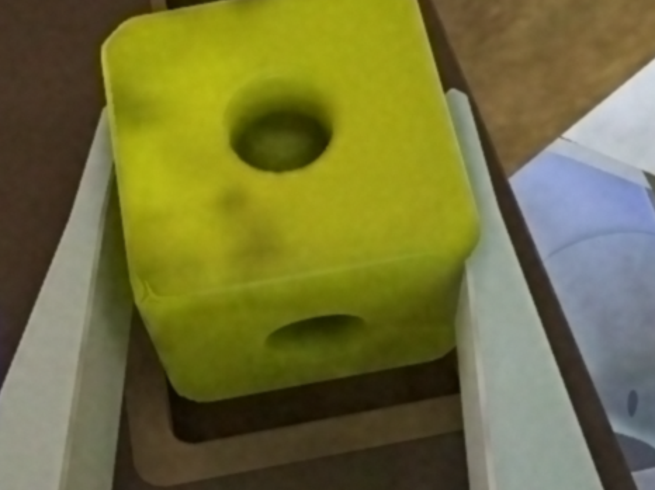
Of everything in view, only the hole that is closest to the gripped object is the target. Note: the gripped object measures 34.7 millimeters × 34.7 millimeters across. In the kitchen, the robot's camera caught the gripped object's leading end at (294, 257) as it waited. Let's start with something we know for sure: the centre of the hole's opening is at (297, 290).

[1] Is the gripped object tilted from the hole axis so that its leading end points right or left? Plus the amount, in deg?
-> 1° right
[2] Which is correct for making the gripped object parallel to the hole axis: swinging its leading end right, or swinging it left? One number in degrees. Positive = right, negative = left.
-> -1
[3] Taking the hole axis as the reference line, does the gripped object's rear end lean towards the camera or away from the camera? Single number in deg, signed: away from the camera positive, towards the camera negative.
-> -13
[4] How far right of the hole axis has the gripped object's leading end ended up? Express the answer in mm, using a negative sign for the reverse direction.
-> -0.1
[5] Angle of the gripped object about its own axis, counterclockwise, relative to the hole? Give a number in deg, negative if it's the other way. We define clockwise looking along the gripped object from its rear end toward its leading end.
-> -1
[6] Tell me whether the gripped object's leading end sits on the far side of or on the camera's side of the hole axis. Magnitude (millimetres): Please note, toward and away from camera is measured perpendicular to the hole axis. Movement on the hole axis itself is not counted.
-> 0.3 mm to the far side
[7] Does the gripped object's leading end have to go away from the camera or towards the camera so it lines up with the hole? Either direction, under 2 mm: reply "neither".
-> neither
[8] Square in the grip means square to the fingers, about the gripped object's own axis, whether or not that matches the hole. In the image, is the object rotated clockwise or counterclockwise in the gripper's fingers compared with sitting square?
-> counterclockwise
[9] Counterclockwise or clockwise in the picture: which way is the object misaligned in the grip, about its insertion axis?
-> counterclockwise
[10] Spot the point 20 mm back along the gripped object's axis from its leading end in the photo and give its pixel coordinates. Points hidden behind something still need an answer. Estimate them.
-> (286, 186)
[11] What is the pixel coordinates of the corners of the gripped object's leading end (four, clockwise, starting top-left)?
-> (146, 166), (396, 120), (459, 359), (181, 410)
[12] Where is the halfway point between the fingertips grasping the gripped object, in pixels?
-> (287, 141)
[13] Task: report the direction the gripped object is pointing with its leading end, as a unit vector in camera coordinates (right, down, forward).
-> [0.08, 0.46, 0.89]
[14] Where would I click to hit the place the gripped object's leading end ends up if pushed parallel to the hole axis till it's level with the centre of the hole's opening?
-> (296, 289)
